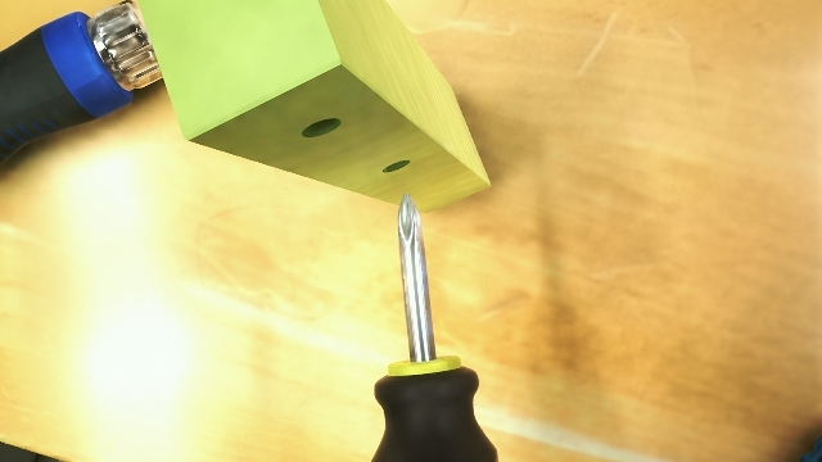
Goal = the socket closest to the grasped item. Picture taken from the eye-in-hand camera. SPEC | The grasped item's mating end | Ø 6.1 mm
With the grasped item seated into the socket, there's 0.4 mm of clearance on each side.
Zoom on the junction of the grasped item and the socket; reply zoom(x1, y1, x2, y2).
zoom(340, 120, 530, 310)
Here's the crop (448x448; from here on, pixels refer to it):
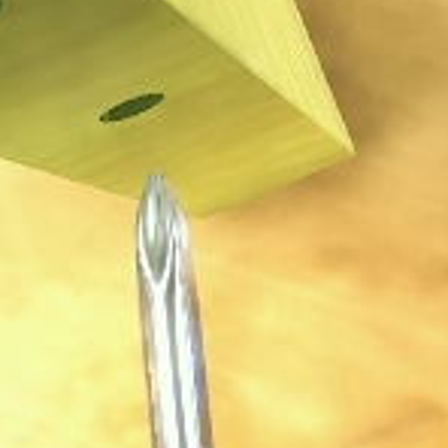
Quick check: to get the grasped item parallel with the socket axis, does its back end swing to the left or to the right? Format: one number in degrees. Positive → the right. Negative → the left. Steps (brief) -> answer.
Leading end at (156, 174)
20 mm back along its center line: (175, 371)
If it were straight, that would be at (227, 359)
The difference has a component of 53.0 px to the left
At about 10.12 px/mm, that's 53.0 / 10.12 = 5.2 mm
Its back end leans asin(5.2 / 20) = 15° that way, so its leading end points to the right
Answer: 15
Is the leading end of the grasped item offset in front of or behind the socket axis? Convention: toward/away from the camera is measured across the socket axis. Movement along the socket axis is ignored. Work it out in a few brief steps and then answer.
Leading end at (156, 174), socket at (131, 108)
Gap along the axis ≈ 6.1 mm
Pushed straight in, it lands at (134, 118)
Its miss has a component of 10.7 px away from the viewer
Scale that way ≈ 2.41 px/mm
Offset = 10.7 / 2.41 = 4.4 mm
Answer: Behind
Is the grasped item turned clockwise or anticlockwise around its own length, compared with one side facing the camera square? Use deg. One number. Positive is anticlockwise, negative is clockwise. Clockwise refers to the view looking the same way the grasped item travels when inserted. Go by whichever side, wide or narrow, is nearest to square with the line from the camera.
19
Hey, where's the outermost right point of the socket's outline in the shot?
(164, 95)
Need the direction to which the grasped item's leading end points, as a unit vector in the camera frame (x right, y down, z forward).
[-0.10, -0.99, 0.14]
